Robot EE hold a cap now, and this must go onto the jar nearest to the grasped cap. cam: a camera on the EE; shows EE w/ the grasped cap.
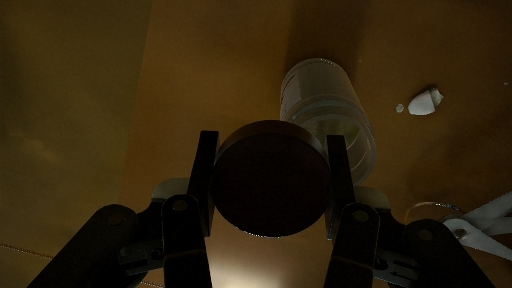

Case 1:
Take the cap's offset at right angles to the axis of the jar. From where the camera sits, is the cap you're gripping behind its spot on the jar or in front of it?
In front
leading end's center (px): (271, 172)
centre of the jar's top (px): (329, 156)
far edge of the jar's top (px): (332, 196)
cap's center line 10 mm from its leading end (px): (271, 186)
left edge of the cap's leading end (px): (214, 177)
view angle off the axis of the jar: 28.1 deg
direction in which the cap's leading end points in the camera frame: [0.04, -0.45, 0.89]
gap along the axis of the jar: 18 mm
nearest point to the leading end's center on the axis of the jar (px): (334, 178)
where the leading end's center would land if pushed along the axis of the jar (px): (272, 151)
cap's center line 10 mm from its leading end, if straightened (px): (270, 186)
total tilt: 1.2 deg
